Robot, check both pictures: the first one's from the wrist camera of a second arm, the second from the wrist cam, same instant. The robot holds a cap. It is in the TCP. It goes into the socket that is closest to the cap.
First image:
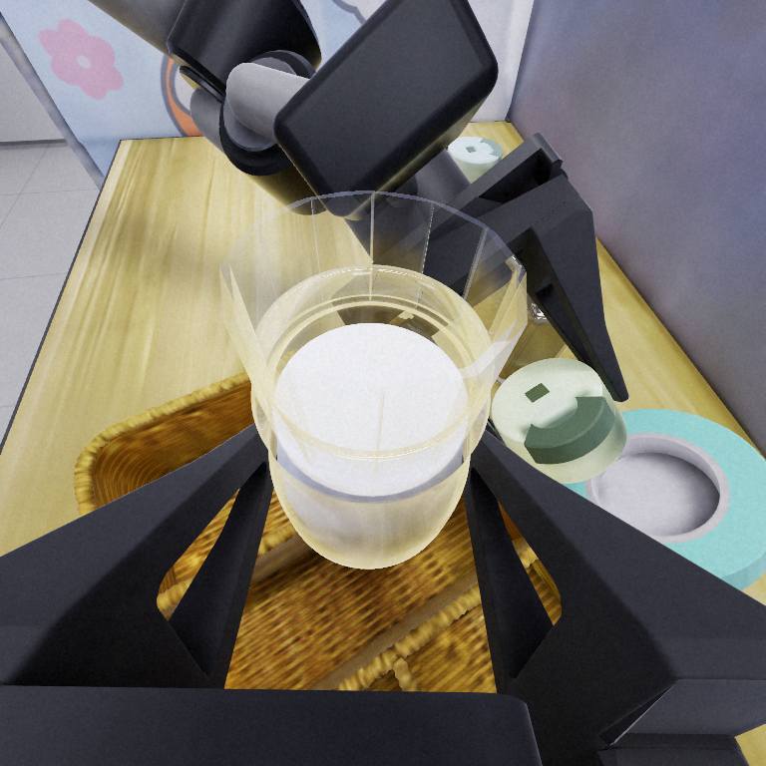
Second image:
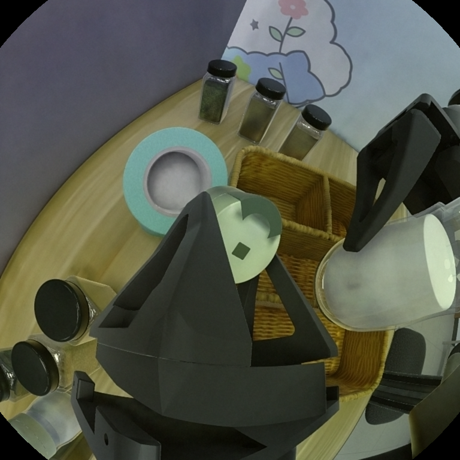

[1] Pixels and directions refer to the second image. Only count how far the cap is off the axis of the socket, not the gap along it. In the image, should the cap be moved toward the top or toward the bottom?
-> Top
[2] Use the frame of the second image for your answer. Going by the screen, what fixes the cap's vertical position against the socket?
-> Bring it higher
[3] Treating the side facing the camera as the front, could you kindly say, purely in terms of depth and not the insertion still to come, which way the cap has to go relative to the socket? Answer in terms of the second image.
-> Toward the front
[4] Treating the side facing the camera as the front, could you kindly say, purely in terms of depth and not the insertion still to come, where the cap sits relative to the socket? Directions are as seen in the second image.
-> Behind it
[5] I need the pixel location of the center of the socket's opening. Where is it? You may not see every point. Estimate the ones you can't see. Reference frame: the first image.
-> (649, 482)
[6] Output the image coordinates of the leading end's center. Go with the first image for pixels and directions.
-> (563, 434)
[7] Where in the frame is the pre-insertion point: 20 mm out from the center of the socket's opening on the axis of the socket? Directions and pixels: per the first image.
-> (642, 465)
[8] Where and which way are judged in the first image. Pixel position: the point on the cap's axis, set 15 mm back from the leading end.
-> (552, 416)
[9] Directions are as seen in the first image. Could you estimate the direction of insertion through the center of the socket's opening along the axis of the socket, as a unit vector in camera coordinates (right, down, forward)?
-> [0.59, 0.58, 0.56]
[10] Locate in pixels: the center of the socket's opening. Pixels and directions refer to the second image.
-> (179, 182)
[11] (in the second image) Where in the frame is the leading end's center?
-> (220, 226)
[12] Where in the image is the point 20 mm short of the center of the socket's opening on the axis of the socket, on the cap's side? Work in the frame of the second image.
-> (186, 184)
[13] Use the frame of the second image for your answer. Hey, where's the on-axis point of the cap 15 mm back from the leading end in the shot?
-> (232, 235)
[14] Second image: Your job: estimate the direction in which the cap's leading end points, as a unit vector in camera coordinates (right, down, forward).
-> [-0.45, -0.33, 0.83]
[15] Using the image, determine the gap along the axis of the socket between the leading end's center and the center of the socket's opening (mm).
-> 56 mm
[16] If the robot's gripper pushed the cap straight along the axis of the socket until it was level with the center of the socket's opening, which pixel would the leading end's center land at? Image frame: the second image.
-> (191, 208)
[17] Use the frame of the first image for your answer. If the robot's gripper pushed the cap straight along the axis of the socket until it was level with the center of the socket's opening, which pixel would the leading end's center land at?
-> (593, 484)
